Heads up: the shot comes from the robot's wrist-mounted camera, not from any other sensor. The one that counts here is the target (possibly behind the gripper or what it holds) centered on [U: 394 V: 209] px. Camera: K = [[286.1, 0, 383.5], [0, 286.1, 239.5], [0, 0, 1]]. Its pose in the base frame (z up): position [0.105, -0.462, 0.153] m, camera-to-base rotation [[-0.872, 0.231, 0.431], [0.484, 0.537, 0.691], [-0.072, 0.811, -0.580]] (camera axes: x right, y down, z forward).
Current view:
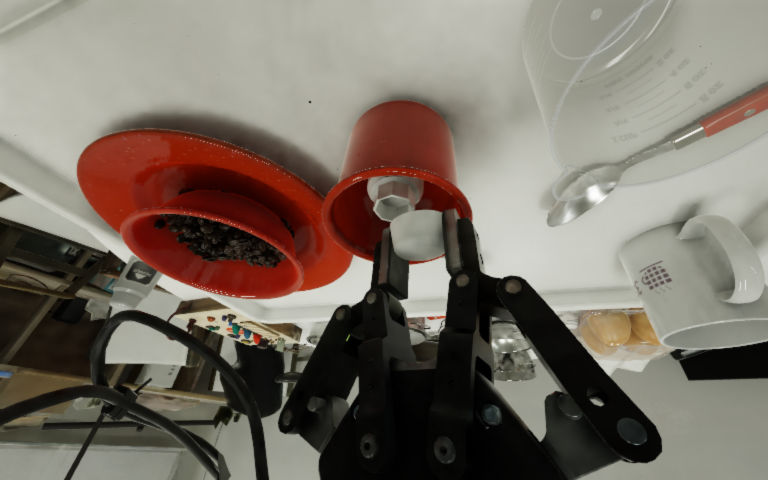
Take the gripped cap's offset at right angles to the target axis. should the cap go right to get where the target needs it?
no

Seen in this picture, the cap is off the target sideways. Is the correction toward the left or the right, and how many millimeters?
Toward the left, 14.8 mm

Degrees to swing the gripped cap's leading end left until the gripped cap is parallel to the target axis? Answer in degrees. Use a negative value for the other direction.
-7

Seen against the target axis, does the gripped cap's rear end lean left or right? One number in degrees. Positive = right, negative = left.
7

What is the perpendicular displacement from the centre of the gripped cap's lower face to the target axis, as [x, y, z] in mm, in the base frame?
[18.6, 4.0, 0.0]

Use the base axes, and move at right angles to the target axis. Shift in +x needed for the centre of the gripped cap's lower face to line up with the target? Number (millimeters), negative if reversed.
18.6

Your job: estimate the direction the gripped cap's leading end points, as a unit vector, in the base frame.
[0.01, -0.24, -0.97]

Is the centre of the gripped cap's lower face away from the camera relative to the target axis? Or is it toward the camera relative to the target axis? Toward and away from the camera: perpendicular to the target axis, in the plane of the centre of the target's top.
toward

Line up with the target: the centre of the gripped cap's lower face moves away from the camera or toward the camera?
away

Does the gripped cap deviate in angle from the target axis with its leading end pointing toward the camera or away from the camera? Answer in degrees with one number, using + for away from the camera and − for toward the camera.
-12

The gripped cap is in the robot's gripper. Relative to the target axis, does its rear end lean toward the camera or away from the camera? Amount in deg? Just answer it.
12° away
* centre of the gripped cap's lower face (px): (419,224)
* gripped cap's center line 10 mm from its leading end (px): (420,241)
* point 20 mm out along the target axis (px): (392,235)
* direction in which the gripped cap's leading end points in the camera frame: [-0.06, -0.91, 0.40]
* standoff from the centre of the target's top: 20.9 mm
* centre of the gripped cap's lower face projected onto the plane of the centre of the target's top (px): (419,196)
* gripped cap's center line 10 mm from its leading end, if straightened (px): (418,239)
